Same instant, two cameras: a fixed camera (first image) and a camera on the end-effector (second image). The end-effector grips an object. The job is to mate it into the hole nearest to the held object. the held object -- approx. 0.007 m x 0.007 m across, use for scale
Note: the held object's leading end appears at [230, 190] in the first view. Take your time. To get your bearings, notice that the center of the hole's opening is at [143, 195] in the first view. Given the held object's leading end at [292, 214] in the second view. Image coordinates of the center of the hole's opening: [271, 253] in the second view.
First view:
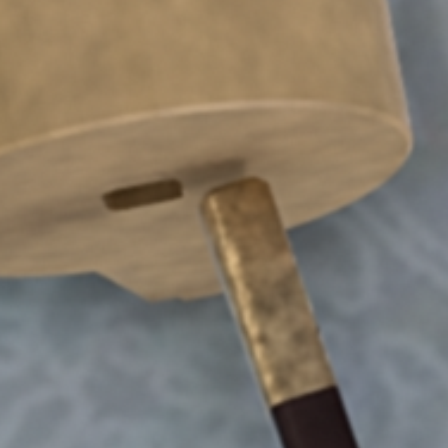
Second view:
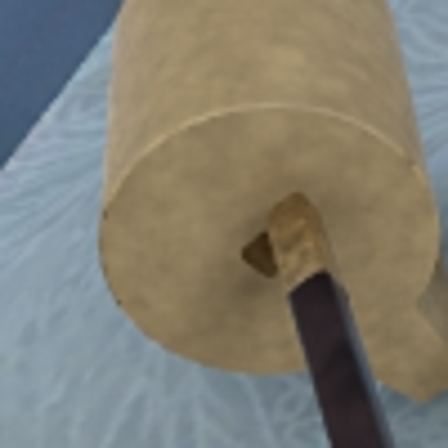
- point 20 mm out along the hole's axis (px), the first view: [179, 395]
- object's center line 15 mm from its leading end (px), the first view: [280, 335]
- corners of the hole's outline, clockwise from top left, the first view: [98, 193], [177, 177], [188, 196], [109, 212]
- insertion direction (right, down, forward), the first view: [-0.17, -0.96, 0.22]
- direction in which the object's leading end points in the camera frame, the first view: [-0.31, -0.92, 0.24]
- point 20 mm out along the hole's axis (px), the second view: [277, 340]
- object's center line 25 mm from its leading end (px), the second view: [321, 309]
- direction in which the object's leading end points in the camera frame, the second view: [-0.17, -0.64, 0.75]
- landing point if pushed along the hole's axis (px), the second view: [291, 204]
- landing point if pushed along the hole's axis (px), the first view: [225, 165]
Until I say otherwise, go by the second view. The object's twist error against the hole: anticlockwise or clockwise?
The twist error is clockwise.
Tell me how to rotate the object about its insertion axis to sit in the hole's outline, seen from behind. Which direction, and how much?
Counterclockwise, 8 degrees
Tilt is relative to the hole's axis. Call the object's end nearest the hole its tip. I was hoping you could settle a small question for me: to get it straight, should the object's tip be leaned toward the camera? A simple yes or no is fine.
Yes
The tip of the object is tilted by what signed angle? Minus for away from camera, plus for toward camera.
-6°
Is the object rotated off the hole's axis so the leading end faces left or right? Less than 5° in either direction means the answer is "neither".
left
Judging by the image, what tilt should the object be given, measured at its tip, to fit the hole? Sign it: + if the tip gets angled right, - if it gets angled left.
6°
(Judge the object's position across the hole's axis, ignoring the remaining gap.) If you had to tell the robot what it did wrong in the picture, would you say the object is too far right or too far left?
I'd say it's too far right.
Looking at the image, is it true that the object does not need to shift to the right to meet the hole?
Yes
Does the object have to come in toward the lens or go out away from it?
out
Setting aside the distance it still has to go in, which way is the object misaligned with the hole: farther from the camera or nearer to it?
Nearer
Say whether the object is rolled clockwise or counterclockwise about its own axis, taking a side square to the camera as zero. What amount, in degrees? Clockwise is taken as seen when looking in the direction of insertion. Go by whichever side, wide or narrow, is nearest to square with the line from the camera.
Unclear from this view: probably between 2° counterclockwise and 32° counterclockwise. A closer look or another angle would help.
